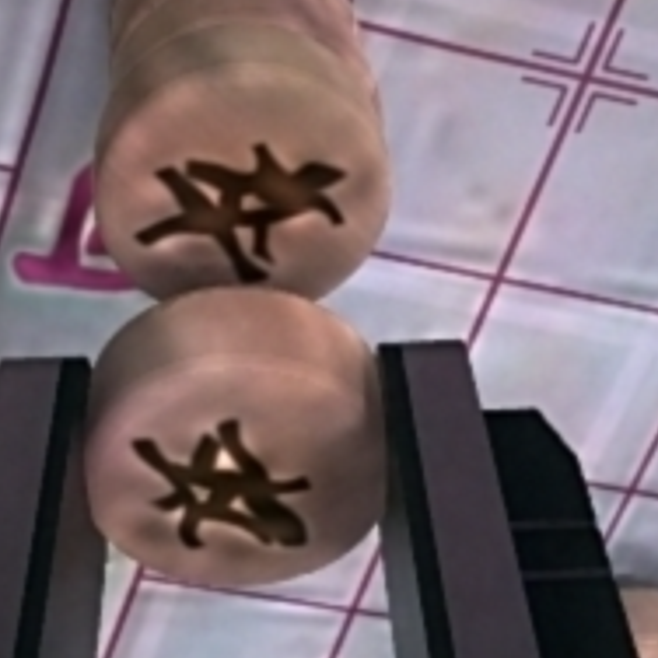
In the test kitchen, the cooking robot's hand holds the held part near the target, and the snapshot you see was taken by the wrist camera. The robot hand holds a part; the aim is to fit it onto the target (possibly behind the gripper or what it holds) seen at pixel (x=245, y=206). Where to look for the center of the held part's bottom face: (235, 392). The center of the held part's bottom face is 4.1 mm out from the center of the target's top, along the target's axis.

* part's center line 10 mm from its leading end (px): (237, 488)
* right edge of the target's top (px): (395, 187)
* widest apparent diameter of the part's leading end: 297 px
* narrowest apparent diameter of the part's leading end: 219 px
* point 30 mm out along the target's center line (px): (283, 477)
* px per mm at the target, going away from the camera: 10.3
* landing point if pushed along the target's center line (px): (232, 360)
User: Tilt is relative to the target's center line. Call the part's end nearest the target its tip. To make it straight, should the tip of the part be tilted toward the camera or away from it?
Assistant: The tip should be tilted 4° away from the camera.
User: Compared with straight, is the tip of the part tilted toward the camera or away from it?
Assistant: The tip is tilted 4° toward the camera.
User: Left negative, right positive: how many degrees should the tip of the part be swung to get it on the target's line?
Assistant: -4°
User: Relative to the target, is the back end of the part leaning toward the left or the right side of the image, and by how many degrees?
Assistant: Toward the left side, 4 degrees
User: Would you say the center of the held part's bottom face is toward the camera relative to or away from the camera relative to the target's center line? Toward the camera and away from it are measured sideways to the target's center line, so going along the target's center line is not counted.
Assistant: away
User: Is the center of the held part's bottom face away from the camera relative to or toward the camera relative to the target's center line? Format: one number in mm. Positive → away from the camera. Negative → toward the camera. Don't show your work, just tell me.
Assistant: +15.6
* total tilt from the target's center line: 6°
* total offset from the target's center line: 15.8 mm
